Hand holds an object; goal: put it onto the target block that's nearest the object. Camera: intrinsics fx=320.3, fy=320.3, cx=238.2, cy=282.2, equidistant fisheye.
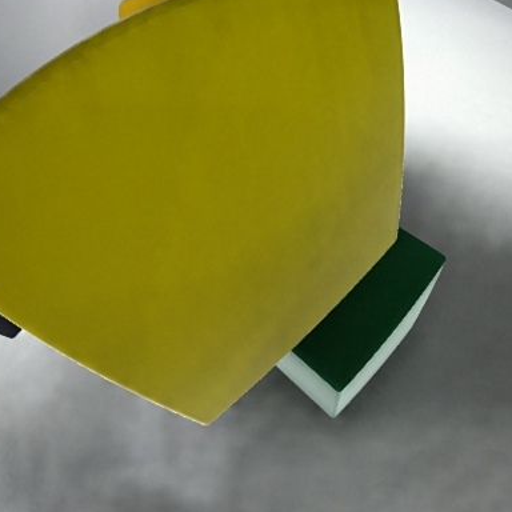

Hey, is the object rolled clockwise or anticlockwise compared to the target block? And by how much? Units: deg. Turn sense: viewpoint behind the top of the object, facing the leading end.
1° clockwise

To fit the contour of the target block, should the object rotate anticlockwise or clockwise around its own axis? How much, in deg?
1° anticlockwise

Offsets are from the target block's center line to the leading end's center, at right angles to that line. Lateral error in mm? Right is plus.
-23.1 mm

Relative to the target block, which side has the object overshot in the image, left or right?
Left

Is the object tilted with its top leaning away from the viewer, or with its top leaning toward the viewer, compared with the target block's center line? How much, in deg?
3° away

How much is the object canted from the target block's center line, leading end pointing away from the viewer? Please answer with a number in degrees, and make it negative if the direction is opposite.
-3

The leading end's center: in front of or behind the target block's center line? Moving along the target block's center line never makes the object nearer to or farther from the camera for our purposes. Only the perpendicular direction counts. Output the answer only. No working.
In front

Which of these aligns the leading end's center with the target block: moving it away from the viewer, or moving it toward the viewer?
Away

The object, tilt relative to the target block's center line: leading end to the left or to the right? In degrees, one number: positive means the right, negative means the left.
3

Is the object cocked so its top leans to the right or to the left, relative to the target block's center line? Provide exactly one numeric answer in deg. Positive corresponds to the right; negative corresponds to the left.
-3

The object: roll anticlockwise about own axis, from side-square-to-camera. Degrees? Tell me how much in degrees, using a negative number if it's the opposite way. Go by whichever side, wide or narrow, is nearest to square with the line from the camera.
17
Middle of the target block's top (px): (330, 264)
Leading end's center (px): (229, 257)
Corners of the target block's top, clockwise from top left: (208, 274), (318, 180), (449, 256), (339, 394)
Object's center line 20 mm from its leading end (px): (192, 186)
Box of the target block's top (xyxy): [208, 180, 449, 394]
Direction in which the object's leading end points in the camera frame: [0.29, 0.55, 0.78]
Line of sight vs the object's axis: 43°
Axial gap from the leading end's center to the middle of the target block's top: 21.1 mm
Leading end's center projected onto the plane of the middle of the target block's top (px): (251, 304)
